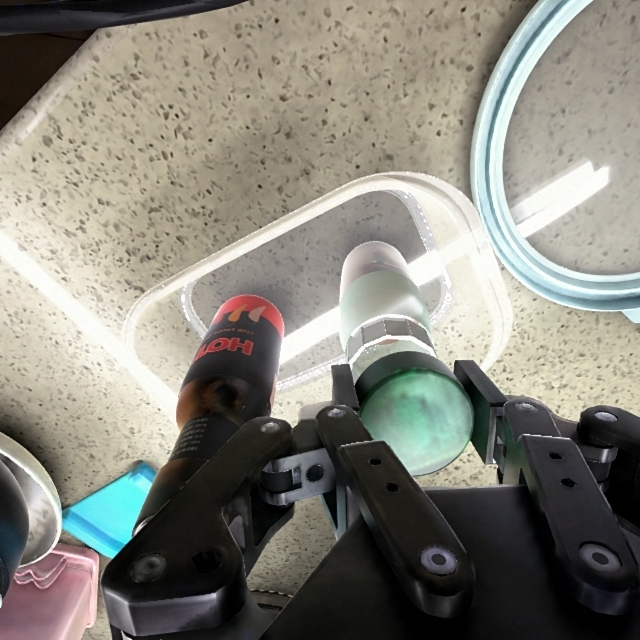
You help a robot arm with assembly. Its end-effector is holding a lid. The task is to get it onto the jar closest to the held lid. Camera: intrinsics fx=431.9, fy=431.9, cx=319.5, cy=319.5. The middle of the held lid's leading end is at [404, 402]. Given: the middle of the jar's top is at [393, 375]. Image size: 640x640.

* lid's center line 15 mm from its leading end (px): [413, 423]
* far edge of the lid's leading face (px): [415, 449]
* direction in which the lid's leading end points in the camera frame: [-0.01, -0.29, 0.96]
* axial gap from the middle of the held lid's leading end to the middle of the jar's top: 8 mm
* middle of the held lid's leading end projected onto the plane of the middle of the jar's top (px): [401, 388]
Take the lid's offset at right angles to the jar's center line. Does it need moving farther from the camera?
No.
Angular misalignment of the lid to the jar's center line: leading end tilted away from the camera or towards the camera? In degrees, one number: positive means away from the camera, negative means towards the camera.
11
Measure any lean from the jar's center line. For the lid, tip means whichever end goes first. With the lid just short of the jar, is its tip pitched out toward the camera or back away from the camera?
Back away from the camera
